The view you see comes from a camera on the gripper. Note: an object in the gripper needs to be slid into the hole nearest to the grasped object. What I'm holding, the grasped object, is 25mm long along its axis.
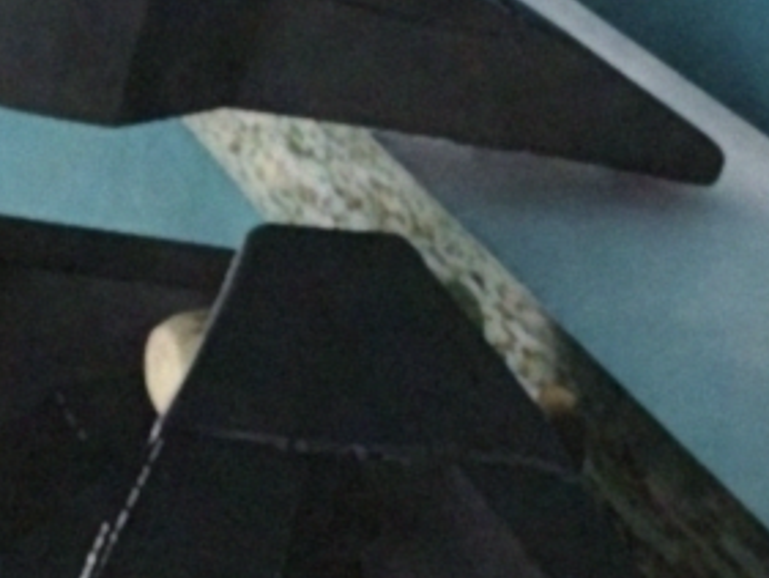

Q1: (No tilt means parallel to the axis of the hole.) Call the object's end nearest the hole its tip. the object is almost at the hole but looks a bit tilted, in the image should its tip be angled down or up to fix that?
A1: its tip should be angled down.

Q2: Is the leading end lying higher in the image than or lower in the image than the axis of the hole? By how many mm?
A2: Higher, 8 mm

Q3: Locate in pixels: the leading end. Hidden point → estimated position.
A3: (466, 323)

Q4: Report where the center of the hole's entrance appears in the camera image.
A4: (555, 438)

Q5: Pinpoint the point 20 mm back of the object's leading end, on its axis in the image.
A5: (223, 362)

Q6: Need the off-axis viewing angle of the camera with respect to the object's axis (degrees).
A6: 59.9°

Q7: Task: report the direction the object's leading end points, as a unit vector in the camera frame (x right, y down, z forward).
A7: [0.86, -0.02, 0.51]

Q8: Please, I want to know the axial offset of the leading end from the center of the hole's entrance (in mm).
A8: 8 mm

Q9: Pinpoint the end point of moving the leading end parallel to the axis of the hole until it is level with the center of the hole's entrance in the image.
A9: (557, 327)

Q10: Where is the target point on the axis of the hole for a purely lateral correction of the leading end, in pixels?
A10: (463, 436)
